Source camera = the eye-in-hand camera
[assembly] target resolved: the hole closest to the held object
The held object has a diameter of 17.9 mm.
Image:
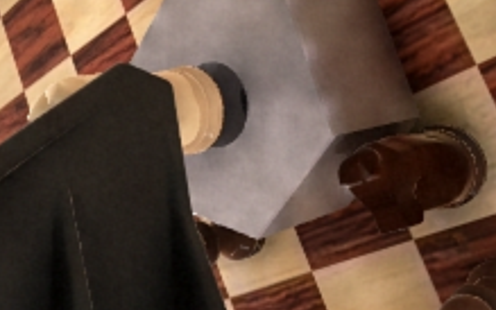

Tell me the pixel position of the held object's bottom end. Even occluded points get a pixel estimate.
(191, 109)

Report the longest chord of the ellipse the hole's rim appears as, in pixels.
86 px

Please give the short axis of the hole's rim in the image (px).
66 px

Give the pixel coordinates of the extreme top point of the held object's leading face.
(185, 66)

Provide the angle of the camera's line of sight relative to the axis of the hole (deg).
40°

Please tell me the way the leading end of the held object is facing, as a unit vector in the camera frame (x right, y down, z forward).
[0.69, -0.06, 0.72]

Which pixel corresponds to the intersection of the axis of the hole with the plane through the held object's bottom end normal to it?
(184, 108)

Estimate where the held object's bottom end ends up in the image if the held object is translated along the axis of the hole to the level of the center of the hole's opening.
(219, 105)

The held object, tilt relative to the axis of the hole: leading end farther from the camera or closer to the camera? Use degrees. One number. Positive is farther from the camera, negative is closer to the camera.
-1

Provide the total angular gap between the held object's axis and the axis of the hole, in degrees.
1°

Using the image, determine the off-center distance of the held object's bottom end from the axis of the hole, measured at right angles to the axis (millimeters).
1.8 mm
